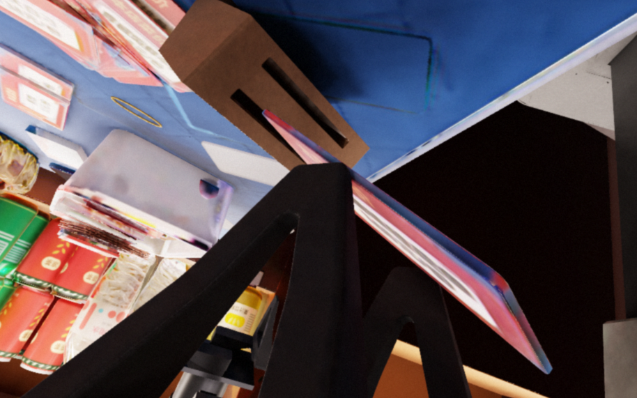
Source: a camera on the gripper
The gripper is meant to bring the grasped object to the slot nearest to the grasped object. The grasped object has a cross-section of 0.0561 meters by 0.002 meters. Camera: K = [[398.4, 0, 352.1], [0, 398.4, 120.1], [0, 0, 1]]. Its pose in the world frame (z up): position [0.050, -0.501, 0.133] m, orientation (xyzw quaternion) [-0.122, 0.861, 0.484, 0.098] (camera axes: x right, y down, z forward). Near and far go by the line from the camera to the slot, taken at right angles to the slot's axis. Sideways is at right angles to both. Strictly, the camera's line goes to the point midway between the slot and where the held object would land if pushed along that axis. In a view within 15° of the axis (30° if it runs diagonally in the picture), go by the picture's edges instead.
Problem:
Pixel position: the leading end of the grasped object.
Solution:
(307, 160)
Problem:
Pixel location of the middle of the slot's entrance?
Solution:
(282, 136)
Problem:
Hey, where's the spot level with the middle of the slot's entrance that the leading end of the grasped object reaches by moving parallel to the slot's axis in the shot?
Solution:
(276, 130)
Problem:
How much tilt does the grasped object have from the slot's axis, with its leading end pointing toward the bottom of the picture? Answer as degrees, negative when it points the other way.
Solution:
3
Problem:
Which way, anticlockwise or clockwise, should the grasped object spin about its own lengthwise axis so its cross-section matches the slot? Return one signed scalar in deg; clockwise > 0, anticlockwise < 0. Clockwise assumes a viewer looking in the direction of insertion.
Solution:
-5
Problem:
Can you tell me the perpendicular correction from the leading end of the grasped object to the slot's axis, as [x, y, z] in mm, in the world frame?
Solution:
[-2.7, 3.4, 0.0]
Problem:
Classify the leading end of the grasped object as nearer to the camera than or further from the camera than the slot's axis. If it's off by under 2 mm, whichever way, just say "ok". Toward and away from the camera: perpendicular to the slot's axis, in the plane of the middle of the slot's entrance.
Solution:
nearer
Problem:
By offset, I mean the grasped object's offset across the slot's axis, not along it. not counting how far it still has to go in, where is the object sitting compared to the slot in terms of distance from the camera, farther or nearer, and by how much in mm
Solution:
nearer, 4 mm
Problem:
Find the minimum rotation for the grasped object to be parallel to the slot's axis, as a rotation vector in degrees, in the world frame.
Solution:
[-2, 3, 0]
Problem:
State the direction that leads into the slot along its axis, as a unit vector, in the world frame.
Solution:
[0.66, 0.54, -0.53]
